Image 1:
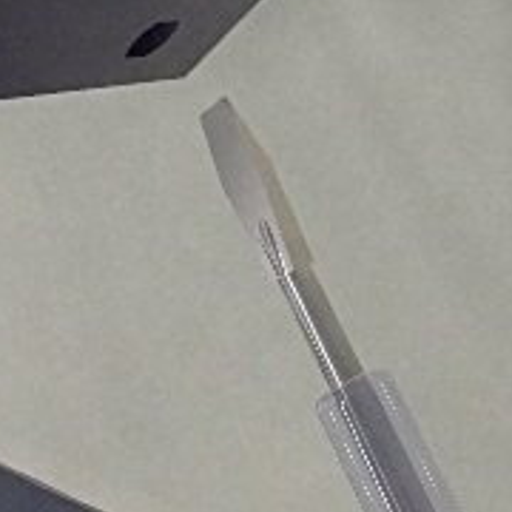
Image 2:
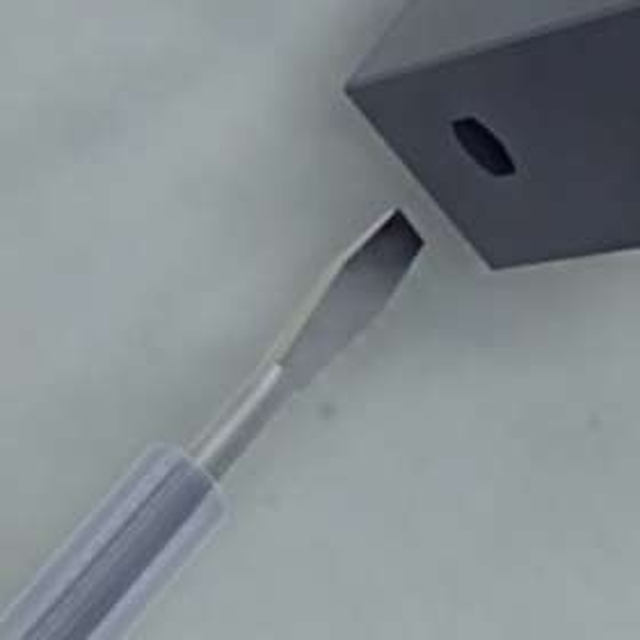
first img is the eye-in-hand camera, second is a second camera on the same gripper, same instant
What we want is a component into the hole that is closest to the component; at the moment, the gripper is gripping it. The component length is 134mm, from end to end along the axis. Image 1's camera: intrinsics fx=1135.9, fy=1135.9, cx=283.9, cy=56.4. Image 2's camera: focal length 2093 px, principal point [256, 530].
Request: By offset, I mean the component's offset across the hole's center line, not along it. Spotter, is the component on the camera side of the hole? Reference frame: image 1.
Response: No

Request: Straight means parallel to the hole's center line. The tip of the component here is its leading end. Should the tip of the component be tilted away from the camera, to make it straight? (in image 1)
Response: Yes

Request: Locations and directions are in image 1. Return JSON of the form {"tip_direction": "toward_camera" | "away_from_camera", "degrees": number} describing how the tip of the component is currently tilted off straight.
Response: {"tip_direction": "toward_camera", "degrees": 5}

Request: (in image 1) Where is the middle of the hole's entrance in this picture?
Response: [152, 39]

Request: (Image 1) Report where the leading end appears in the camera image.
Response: [212, 106]

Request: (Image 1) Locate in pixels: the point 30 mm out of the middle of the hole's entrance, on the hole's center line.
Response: [330, 403]

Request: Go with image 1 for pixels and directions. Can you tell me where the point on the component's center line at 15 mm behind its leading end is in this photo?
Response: [300, 284]

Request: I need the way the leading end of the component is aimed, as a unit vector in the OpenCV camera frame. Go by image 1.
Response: [-0.44, -0.86, 0.26]

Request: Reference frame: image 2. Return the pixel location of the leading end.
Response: [409, 225]

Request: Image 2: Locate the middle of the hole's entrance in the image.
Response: [483, 147]

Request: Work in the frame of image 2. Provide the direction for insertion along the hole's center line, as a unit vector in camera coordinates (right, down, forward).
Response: [0.53, -0.76, 0.37]

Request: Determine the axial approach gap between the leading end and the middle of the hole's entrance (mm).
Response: 6.5

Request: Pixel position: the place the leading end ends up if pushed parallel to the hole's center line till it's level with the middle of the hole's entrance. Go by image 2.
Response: [459, 154]

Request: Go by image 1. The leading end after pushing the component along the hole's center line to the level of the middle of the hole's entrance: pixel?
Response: [177, 36]
